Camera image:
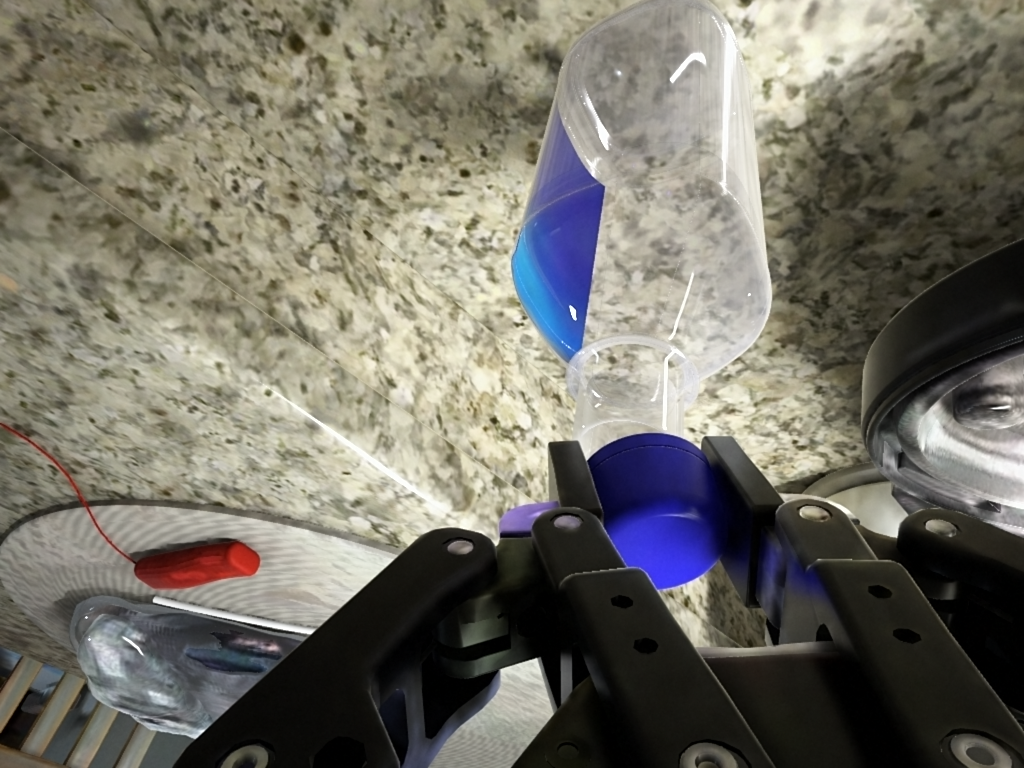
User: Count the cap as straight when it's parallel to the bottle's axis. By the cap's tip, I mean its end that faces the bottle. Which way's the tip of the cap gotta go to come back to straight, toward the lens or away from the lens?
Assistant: Toward

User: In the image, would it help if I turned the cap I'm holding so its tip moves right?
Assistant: Yes

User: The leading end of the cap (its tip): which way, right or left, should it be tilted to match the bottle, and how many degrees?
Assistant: Right, 12°

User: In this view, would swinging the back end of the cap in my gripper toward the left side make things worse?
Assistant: No

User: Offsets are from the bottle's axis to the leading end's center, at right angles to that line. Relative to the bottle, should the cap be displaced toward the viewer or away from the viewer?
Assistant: Toward the viewer

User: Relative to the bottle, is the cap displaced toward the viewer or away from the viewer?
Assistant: Away from the viewer

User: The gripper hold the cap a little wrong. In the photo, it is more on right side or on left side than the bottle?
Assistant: Right side

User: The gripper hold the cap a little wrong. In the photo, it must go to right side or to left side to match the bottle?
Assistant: Left side
